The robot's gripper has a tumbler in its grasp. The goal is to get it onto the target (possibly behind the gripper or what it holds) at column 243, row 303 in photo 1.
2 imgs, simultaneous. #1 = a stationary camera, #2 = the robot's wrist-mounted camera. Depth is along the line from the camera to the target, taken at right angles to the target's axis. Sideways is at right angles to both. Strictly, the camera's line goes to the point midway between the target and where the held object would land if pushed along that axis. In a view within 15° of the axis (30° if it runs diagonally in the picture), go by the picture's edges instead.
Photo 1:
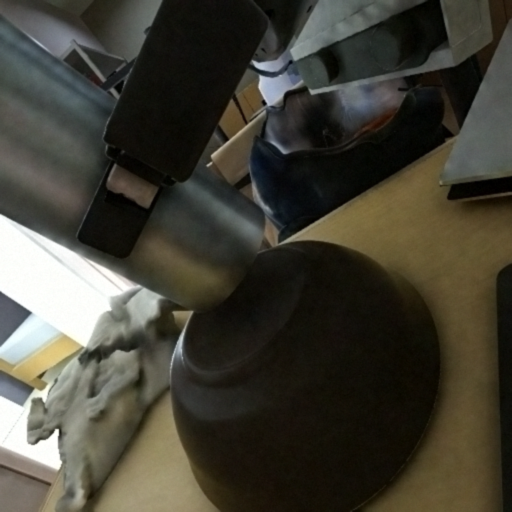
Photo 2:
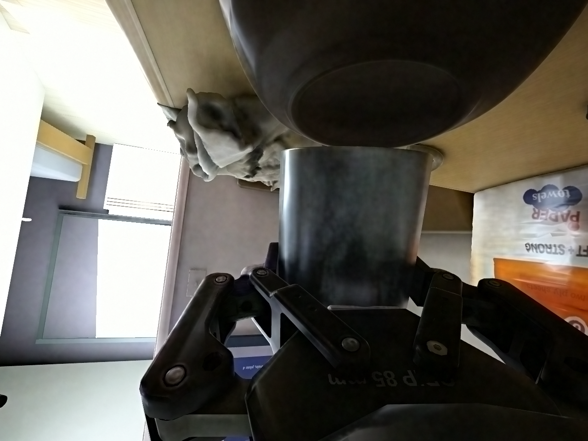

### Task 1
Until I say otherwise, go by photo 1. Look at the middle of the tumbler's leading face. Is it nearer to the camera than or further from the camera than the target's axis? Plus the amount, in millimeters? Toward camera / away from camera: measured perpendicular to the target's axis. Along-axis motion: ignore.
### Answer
Further, 10.7 mm

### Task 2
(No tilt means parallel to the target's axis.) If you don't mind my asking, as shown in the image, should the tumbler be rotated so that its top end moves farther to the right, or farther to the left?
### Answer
Its top end should move 15.5° farther to the right.

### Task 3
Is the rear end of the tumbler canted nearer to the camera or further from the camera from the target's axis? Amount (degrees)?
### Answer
Nearer, 0.6 degrees
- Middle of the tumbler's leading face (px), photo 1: (224, 256)
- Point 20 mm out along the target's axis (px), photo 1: (225, 284)
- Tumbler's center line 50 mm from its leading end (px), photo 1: (156, 214)
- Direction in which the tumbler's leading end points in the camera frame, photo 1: [0.74, 0.49, 0.47]
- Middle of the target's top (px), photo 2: (371, 114)
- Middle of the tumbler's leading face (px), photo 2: (351, 155)
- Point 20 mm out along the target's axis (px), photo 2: (368, 145)
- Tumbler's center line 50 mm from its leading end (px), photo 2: (344, 240)
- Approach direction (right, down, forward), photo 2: [0.10, -0.99, 0.07]
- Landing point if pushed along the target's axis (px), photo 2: (355, 103)
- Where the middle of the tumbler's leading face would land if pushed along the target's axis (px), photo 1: (250, 286)

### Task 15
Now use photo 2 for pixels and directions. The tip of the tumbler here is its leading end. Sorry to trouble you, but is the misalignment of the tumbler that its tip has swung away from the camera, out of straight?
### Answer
No

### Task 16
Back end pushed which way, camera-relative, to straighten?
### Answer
Toward the camera.
